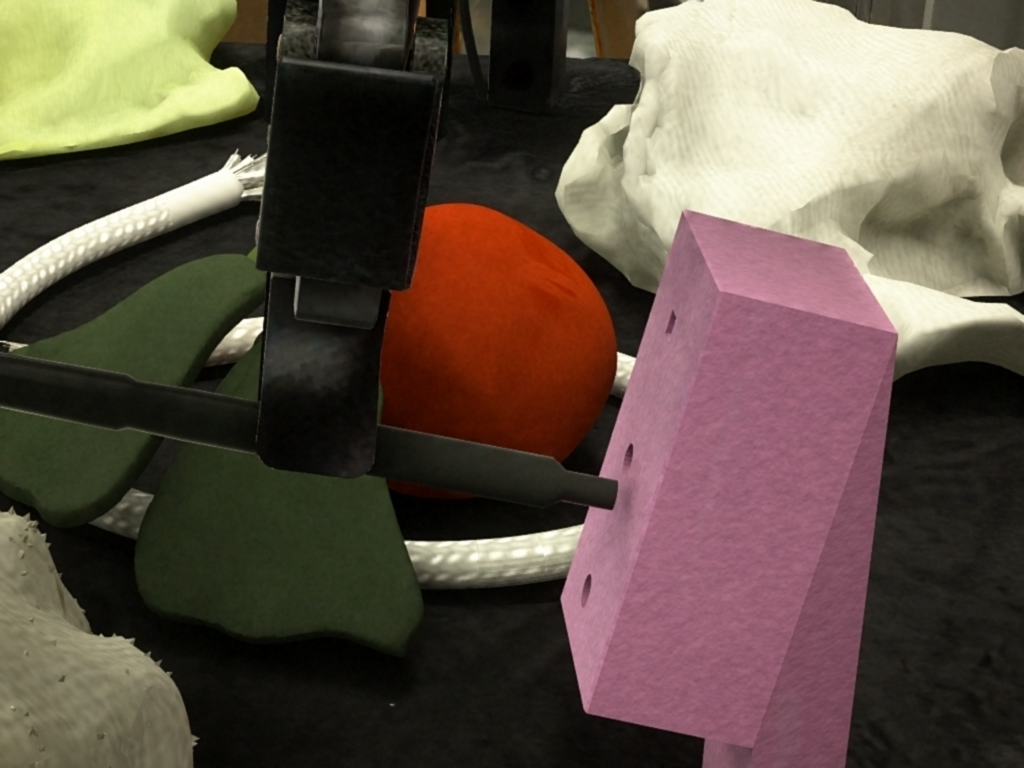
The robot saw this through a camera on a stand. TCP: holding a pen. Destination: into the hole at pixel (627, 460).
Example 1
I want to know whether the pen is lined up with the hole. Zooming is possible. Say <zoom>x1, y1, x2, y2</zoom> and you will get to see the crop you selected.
<zoom>470, 380, 700, 610</zoom>
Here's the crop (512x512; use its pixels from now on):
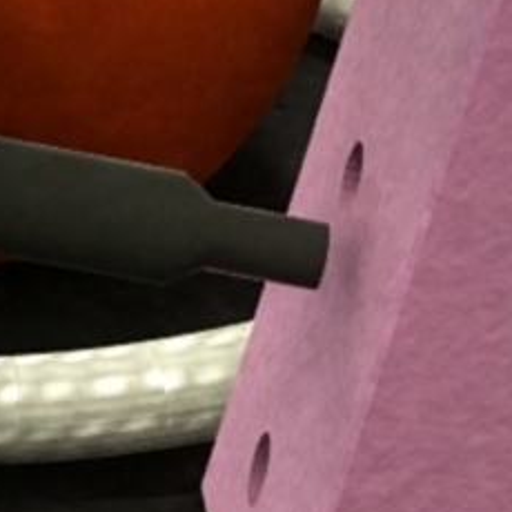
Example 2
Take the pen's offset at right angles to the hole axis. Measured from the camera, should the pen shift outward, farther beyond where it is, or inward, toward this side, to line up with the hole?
Outward
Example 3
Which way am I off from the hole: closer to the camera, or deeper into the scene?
Closer to the camera.
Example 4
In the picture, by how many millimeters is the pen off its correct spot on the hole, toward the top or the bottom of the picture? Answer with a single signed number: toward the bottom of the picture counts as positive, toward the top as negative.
+7.1 mm
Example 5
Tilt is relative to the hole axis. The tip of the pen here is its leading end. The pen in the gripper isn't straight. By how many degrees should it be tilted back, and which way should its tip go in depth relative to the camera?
4°, tip away from the camera
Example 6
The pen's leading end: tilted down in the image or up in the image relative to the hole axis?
Up
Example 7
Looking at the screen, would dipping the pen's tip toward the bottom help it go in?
Yes
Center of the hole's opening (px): (351, 179)
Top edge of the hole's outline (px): (359, 140)
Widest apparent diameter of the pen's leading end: 69 px
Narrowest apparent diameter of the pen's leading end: 11 px
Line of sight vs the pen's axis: 81°
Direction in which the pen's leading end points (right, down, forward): [0.98, 0.19, 0.11]
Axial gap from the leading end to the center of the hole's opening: 2.7 mm
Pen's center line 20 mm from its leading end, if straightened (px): (100, 206)
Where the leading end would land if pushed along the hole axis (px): (351, 263)
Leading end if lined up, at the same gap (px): (322, 173)
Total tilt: 4°
